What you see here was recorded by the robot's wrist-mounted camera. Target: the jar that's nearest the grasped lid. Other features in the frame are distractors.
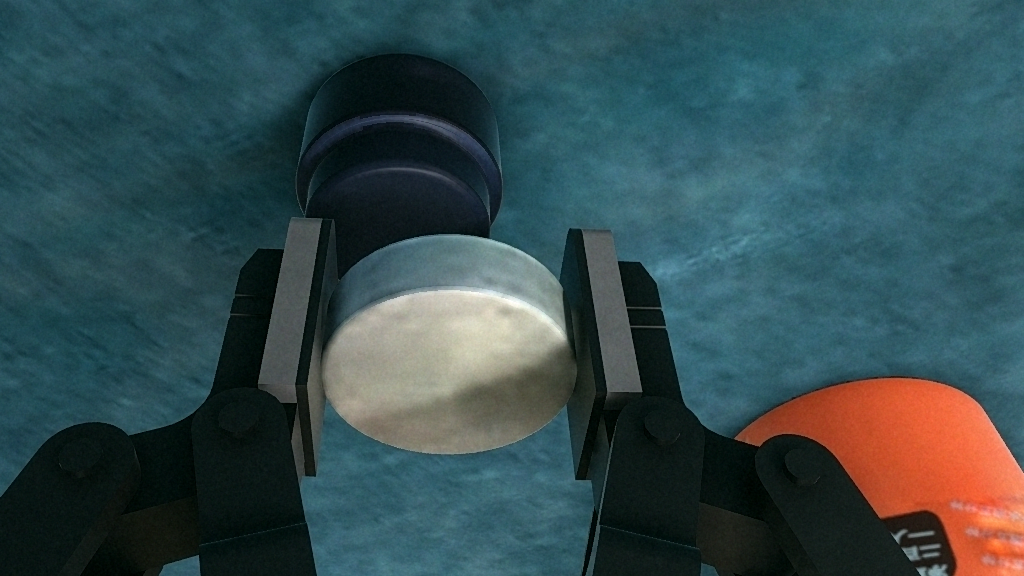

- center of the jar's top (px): (397, 238)
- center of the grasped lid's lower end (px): (449, 322)
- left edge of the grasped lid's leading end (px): (326, 319)
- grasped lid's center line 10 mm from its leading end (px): (449, 369)
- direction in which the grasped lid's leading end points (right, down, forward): [-0.04, -0.71, 0.71]
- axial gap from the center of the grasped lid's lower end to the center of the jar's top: 24.9 mm
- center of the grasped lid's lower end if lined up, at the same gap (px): (391, 338)
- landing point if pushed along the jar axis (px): (449, 222)
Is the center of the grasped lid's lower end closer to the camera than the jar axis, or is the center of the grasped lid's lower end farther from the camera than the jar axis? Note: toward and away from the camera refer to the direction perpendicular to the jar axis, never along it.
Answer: closer
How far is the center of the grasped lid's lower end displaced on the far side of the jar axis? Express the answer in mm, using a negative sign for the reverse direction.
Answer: -4.4
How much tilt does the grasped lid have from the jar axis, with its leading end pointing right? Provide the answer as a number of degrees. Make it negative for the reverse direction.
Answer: 0
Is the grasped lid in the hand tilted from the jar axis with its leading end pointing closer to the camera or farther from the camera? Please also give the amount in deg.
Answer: farther, 1 deg
